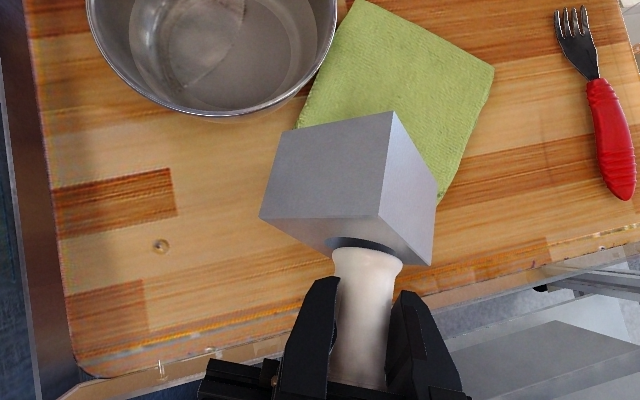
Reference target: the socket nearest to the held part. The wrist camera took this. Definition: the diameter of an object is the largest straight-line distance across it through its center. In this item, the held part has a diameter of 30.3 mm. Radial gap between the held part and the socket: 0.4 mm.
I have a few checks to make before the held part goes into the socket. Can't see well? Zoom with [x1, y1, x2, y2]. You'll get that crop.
[230, 180, 450, 400]
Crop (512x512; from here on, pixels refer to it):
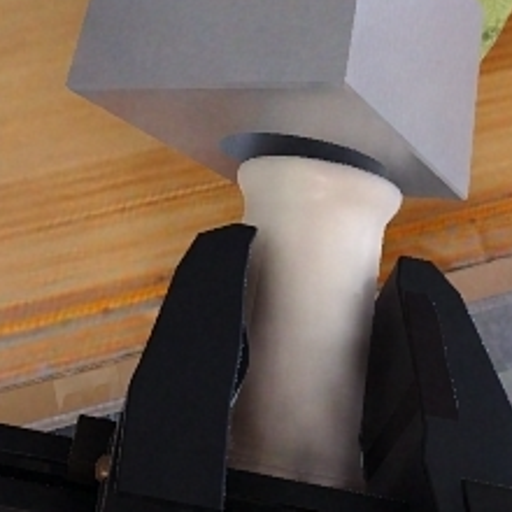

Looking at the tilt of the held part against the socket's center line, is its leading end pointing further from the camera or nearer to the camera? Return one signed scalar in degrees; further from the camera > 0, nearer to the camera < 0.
0

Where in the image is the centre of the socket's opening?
(301, 160)

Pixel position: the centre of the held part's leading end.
(319, 178)

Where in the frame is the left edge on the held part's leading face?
(239, 164)

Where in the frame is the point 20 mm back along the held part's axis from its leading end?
(302, 288)

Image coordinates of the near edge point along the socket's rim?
(304, 136)

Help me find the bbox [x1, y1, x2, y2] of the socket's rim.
[218, 132, 387, 184]

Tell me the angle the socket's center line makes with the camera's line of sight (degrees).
76

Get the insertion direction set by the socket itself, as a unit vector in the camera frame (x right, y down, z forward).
[0.20, -0.91, 0.36]

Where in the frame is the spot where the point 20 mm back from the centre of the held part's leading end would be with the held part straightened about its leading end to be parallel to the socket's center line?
(302, 288)

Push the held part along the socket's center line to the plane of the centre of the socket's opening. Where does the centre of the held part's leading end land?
(320, 168)
